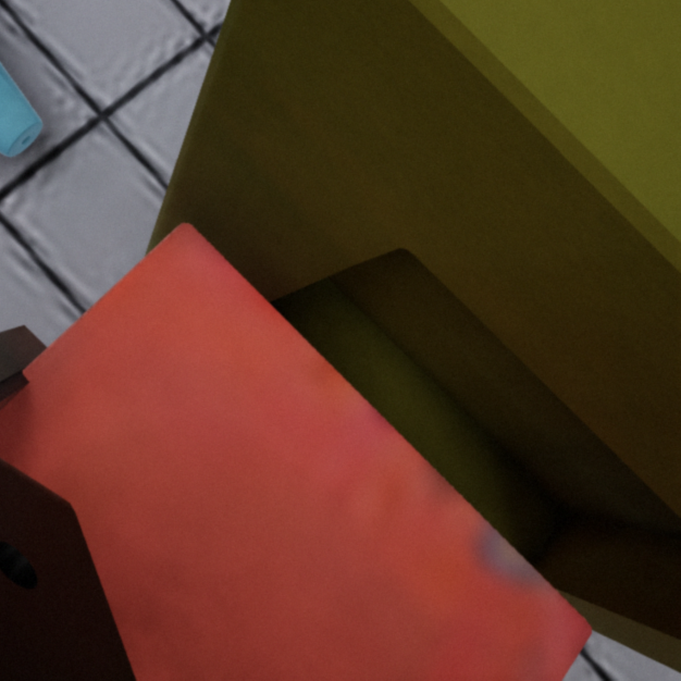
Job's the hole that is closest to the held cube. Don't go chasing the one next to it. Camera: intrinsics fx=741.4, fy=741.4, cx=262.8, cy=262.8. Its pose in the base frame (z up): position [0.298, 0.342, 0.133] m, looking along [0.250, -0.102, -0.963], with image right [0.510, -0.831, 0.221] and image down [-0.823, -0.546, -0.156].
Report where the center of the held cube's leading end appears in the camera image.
(312, 420)

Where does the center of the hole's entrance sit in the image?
(480, 461)

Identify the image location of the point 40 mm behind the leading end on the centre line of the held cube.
(131, 625)

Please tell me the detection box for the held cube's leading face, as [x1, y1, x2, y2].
[137, 206, 612, 642]

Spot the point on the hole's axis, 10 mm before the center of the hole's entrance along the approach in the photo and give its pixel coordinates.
(439, 515)

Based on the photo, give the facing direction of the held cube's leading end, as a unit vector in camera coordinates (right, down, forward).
[0.67, -0.68, 0.29]

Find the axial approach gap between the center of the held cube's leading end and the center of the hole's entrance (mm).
10.5 mm

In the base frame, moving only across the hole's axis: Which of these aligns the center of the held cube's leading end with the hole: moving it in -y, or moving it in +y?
-y

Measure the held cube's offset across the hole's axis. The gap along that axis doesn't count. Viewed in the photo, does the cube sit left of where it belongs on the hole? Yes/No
Yes

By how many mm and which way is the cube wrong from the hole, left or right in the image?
23.0 mm left

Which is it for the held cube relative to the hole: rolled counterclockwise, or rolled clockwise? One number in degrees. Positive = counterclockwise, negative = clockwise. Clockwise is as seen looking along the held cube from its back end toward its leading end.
-1

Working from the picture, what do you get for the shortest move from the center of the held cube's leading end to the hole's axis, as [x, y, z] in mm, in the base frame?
[-3.8, -18.8, 14.8]

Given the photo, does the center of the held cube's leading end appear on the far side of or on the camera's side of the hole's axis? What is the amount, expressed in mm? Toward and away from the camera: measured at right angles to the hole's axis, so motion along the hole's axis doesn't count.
Far side, 7.5 mm

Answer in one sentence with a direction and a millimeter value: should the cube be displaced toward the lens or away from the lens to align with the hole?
It should be displaced 7.5 mm toward the lens.

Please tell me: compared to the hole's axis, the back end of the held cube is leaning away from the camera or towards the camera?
Towards

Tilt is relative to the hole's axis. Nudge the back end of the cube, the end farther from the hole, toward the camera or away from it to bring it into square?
Away from it

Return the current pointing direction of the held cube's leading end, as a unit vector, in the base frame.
[0.98, -0.22, -0.03]

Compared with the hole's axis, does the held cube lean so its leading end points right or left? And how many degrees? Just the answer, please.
Right, 1°

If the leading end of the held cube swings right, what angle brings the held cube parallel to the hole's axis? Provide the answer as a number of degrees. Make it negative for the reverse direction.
-1
